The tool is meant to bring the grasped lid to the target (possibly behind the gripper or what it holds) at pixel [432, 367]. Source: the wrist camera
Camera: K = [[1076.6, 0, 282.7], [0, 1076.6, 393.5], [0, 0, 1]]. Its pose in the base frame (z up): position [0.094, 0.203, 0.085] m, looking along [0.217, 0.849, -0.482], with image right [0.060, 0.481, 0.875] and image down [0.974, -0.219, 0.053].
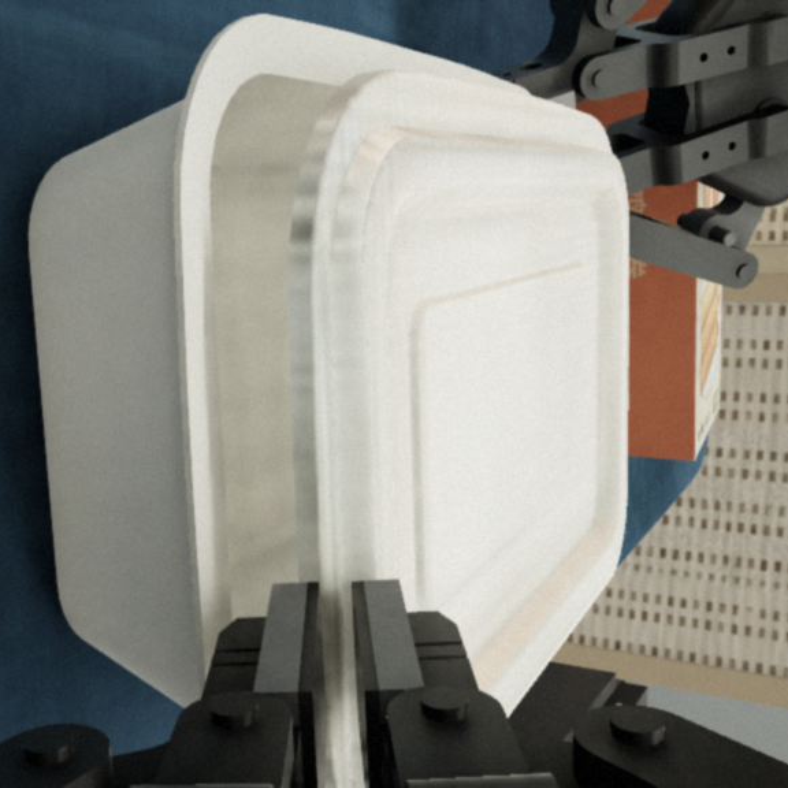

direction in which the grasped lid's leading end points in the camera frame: [-0.87, -0.05, 0.49]
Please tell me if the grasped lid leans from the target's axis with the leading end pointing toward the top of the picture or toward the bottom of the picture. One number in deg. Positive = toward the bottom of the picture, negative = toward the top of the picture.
0
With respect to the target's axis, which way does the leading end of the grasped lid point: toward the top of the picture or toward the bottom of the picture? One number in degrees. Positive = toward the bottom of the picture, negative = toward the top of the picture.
0
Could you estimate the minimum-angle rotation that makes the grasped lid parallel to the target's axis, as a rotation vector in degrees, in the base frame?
[-1, 1, 0]
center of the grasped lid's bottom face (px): (504, 406)
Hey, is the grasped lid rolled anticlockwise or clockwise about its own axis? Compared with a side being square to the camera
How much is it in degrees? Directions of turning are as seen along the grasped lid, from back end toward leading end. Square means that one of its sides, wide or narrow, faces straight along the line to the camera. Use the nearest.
11 degrees anticlockwise
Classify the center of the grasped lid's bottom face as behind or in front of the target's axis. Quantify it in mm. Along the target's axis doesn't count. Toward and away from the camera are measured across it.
10.8 mm behind
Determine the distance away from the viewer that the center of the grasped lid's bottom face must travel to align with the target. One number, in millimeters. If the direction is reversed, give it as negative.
-10.8
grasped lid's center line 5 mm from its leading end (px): (527, 407)
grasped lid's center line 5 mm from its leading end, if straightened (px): (527, 407)
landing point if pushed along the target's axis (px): (448, 402)
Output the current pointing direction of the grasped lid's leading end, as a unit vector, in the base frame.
[0.01, 0.01, -1.00]
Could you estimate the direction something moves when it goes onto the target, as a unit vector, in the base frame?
[0.00, 0.00, -1.00]
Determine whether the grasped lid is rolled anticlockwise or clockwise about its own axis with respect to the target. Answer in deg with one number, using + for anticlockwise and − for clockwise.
0
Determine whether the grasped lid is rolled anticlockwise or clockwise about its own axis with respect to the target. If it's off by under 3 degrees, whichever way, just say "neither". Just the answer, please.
neither
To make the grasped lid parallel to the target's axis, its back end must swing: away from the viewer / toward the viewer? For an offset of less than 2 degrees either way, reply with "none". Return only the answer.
none
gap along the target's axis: 12.7 mm
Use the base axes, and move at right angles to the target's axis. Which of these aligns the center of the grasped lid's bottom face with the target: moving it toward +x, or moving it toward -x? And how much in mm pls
9.8 mm -x
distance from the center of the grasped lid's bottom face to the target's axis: 13.1 mm
